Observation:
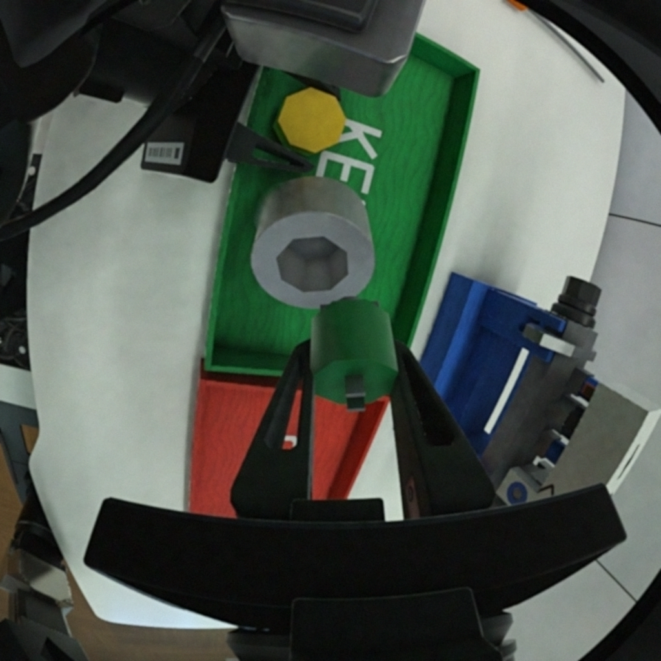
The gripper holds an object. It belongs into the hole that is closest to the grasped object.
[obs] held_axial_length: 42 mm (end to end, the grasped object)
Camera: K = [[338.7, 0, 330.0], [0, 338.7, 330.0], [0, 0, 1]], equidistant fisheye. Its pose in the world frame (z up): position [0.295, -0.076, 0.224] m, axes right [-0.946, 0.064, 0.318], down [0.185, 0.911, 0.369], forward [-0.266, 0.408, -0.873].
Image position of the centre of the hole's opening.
(312, 266)
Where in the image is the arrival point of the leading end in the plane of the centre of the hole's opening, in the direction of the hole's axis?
(346, 271)
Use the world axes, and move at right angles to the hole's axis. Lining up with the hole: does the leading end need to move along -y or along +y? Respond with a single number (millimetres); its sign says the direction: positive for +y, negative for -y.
-3.6
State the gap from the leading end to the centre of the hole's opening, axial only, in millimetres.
22.3
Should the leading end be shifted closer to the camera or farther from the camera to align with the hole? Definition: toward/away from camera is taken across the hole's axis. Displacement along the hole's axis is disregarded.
closer
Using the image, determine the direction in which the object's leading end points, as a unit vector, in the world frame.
[-0.30, -0.43, -0.85]
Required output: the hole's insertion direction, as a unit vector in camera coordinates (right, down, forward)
[-0.01, -0.76, 0.65]
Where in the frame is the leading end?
(349, 307)
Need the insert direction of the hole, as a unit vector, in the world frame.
[-0.30, -0.43, -0.85]
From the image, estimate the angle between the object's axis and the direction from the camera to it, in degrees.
46
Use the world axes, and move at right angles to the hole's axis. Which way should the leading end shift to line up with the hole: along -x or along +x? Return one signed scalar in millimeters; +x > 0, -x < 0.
14.4
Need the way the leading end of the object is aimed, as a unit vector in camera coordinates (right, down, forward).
[-0.01, -0.76, 0.65]
